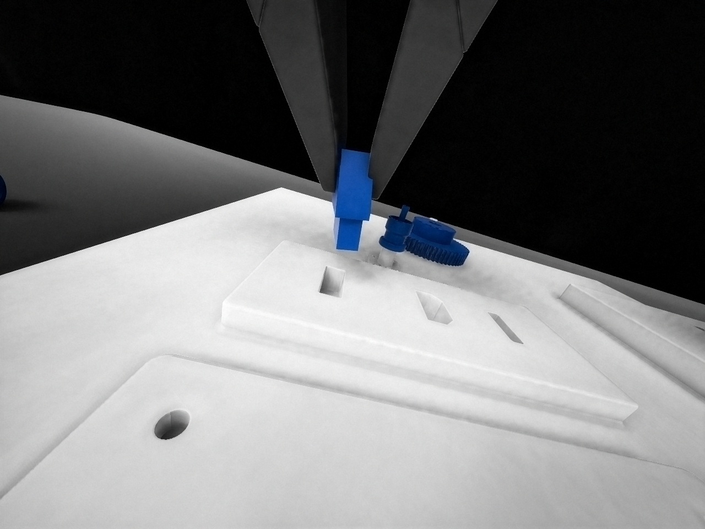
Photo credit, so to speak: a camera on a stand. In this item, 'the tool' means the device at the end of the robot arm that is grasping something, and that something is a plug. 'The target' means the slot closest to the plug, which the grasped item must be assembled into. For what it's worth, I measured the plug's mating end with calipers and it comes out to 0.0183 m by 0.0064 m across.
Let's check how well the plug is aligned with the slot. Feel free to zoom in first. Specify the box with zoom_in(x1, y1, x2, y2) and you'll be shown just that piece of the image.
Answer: zoom_in(230, 80, 500, 350)
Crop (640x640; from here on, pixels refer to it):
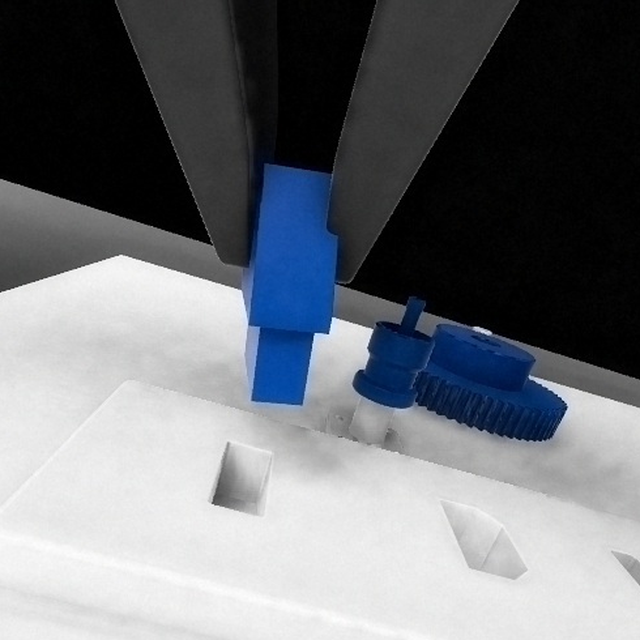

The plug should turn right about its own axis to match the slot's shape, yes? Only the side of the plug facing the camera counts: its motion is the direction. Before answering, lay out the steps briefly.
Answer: Across its leading end, its midline runs from (247, 375) to (293, 379)
Matched to the slot, that would run from (247, 374) to (293, 381)
So it's rolled about 9° right
Answer: No

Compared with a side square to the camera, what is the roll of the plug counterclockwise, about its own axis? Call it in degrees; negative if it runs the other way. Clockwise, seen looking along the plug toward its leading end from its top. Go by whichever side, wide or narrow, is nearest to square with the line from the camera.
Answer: 8

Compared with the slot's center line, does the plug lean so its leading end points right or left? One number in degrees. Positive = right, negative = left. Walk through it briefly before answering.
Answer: Leading end at (270, 377)
20 mm back along its center line: (291, 224)
If it were straight, that would be at (312, 228)
The difference has a component of 22.1 px left
At about 8.16 px/mm, that's 22.1 / 8.16 = 2.7 mm
Its top leans asin(2.7 / 20) = 8° that way, so its leading end points right
Answer: 8

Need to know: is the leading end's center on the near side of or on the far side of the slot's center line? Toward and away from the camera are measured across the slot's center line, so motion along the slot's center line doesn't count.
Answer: Far side

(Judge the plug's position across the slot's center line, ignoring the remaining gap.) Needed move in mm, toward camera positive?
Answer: 2.1 mm
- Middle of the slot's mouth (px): (244, 474)
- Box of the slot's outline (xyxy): [207, 440, 273, 516]
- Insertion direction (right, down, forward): [-0.27, 0.88, 0.39]
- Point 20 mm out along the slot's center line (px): (281, 343)
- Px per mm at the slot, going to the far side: 3.3

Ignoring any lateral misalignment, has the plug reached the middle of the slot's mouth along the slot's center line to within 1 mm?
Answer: No
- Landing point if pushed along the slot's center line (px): (245, 467)
